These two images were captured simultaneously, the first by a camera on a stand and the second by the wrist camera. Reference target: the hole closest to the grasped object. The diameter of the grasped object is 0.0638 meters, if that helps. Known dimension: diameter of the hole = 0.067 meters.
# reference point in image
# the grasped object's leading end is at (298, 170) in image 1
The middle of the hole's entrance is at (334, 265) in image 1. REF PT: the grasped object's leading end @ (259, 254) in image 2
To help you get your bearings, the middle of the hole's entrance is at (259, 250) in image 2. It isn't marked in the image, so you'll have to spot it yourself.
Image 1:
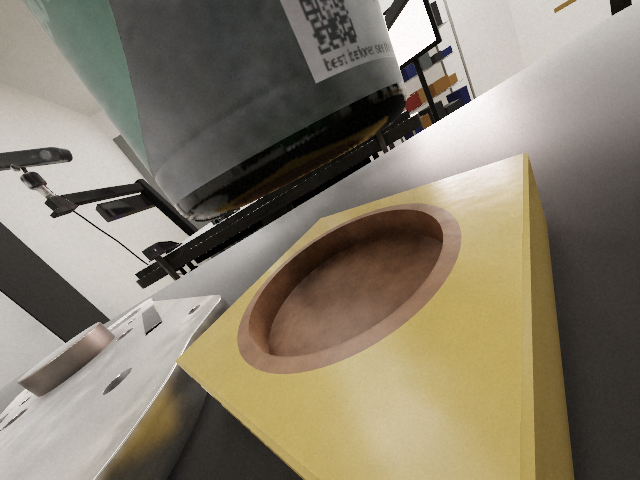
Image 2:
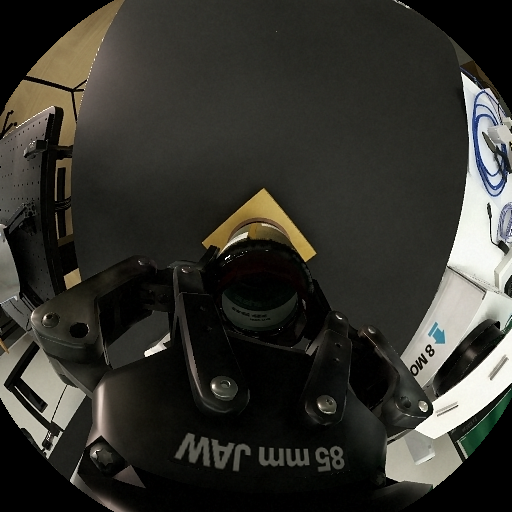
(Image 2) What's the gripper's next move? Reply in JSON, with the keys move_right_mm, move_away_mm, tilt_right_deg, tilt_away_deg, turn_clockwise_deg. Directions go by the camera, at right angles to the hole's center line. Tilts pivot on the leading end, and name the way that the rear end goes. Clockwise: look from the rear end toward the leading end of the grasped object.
{"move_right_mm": -0.9, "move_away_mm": 5.8, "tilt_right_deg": -1, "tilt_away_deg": 4, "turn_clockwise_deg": 0}
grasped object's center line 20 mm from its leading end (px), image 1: (260, 97)
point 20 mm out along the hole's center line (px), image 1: (302, 214)
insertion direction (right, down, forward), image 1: [0.51, 0.80, 0.31]
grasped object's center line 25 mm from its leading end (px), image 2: (259, 262)
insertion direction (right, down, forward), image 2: [0.05, -0.34, 0.94]
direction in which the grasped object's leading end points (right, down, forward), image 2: [0.02, -0.27, 0.96]
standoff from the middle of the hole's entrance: 31.8 mm
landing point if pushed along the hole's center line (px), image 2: (260, 245)
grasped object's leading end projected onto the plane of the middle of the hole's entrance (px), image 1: (350, 257)
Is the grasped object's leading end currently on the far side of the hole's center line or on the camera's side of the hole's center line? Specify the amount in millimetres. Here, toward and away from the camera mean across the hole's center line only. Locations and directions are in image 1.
1.2 mm to the camera's side
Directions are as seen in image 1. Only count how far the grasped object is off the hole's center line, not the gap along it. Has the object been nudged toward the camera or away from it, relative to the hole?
Toward it
